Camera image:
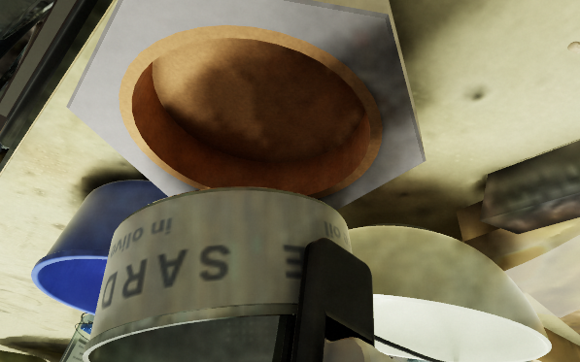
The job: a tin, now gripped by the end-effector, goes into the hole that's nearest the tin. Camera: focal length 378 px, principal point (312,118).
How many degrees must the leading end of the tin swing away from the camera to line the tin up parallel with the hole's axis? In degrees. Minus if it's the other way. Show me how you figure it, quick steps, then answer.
If it were straight, the tin would be seen about 65° from end-on
It's seen about 68° from end-on
Its back end leans 68 - 65 = 3° further from the camera, so its leading end points nearer to the camera
Final answer: 3
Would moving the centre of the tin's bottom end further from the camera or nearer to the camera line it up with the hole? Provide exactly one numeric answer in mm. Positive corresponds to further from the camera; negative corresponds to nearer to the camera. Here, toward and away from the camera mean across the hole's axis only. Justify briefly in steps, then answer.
Leading end at (237,240), hole at (252,136)
Gap along the axis ≈ 25.7 mm
Pushed straight in, it lands at (248,182)
Its miss has a component of 45.8 px further from the camera
Scale that way ≈ 1.55 px/mm
Offset = 45.8 / 1.55 = 29.5 mm
Final answer: -29.5
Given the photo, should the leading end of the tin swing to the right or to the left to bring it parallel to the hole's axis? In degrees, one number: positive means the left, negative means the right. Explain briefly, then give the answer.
Leading end at (237,240)
30 mm back along its center line: (235,332)
If it were straight, that would be at (218,330)
The difference has a component of 17.1 px to the right
At about 3.2 px/mm, that's 17.1 / 3.2 = 5.3 mm
Its back end leans asin(5.3 / 30) = 10° that way, so its leading end points to the left
Final answer: -10
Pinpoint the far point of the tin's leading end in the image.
(228,277)
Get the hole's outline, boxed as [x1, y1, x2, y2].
[131, 38, 370, 198]
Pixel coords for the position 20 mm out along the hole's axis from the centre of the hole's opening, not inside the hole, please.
(242,182)
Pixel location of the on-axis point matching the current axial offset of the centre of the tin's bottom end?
(239,198)
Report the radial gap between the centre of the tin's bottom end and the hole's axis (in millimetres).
29.7 mm
